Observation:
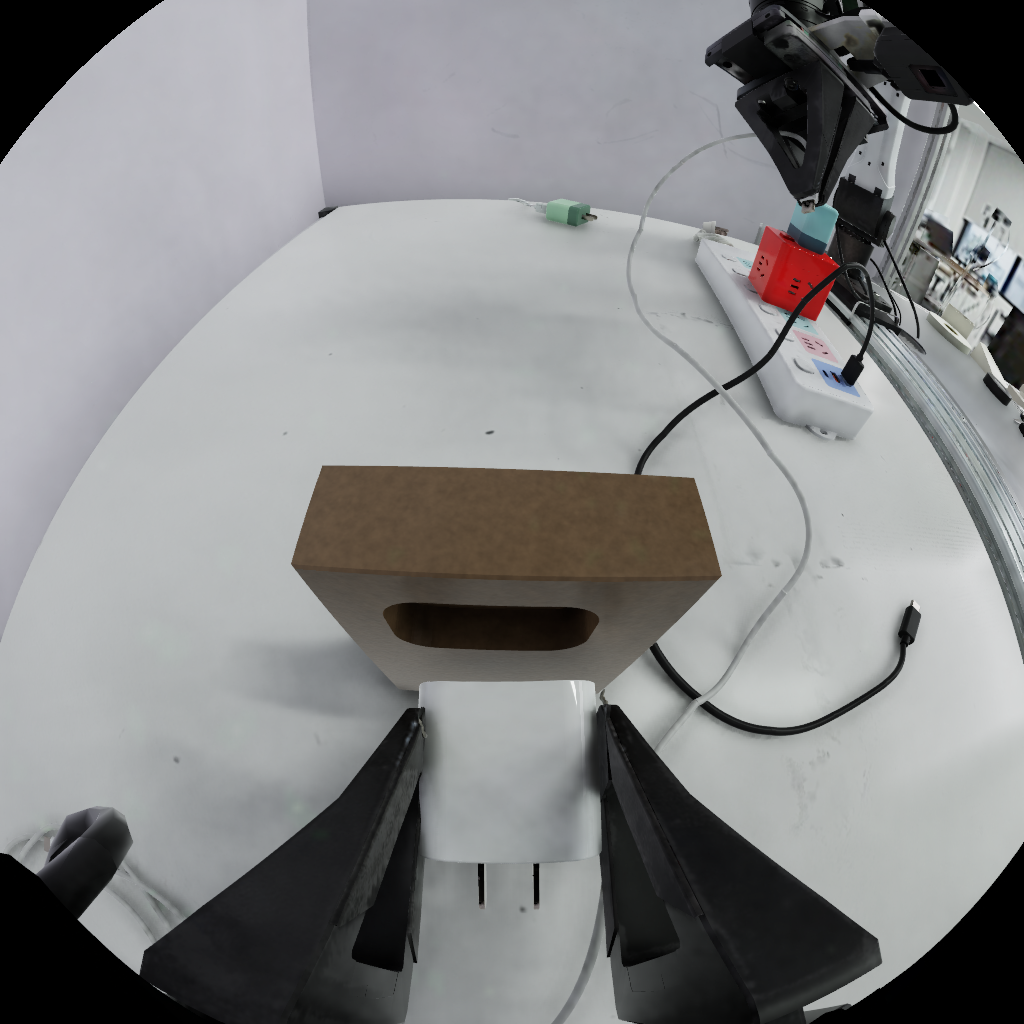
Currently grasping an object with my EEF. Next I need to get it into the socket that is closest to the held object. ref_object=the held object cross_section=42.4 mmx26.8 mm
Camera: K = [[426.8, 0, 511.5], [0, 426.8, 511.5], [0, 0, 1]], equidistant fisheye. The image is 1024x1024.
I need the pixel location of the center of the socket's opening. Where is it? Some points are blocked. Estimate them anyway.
(490, 631)
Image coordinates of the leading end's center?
(507, 689)
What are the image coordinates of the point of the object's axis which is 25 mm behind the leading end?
(508, 786)
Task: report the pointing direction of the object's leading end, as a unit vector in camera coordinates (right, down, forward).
[-0.01, -0.85, 0.53]
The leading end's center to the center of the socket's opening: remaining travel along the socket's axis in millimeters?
7.6 mm
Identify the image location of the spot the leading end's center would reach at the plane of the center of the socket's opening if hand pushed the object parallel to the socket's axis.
(507, 661)
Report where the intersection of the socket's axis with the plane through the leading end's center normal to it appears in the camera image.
(489, 666)
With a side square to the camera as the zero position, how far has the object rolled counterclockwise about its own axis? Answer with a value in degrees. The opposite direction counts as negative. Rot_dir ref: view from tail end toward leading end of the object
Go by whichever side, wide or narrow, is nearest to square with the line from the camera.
+2
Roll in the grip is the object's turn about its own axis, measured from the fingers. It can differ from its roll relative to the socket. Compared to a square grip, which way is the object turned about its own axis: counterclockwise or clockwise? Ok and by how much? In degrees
Counterclockwise, 2 degrees
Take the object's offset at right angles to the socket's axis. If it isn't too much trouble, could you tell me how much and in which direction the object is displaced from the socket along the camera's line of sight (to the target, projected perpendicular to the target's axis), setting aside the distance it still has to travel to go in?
23.9 mm away from the camera
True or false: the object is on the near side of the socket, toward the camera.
False
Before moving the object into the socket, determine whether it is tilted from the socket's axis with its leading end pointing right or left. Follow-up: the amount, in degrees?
Left, 1 degree
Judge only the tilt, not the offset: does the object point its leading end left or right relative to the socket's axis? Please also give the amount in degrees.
Left, 1 degree
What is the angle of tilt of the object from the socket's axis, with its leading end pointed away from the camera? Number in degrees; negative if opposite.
-3
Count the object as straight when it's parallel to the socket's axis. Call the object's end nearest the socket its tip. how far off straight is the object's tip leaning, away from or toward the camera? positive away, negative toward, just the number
-3°
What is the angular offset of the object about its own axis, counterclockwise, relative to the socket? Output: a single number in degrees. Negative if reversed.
+4
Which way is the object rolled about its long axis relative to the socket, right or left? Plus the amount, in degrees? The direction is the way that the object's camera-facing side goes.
Left, 4 degrees
